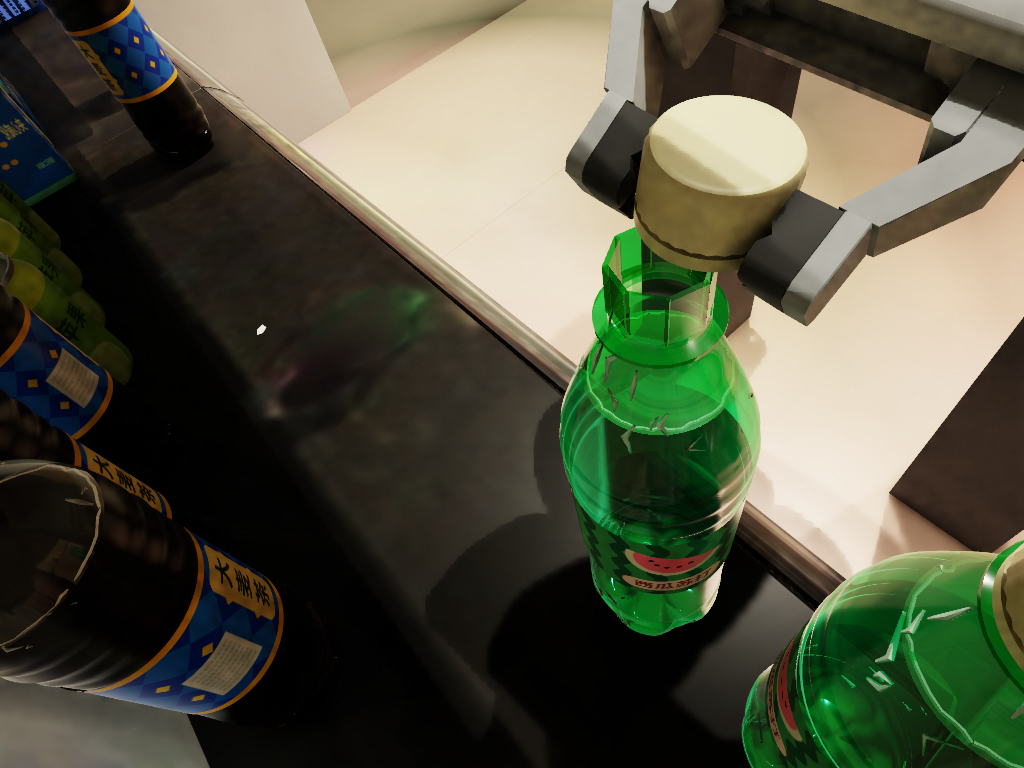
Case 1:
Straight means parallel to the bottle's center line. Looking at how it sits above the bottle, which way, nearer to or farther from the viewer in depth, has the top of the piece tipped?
Toward the viewer

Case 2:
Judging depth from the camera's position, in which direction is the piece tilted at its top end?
Toward the camera's position

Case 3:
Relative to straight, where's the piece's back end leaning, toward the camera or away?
It's leaning toward the camera.

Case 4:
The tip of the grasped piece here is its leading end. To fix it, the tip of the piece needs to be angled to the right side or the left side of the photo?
It needs to be angled to the right side.

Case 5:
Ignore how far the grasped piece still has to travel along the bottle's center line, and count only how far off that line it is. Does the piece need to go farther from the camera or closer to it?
Closer to the camera, by 4.9 mm.

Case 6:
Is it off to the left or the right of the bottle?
right
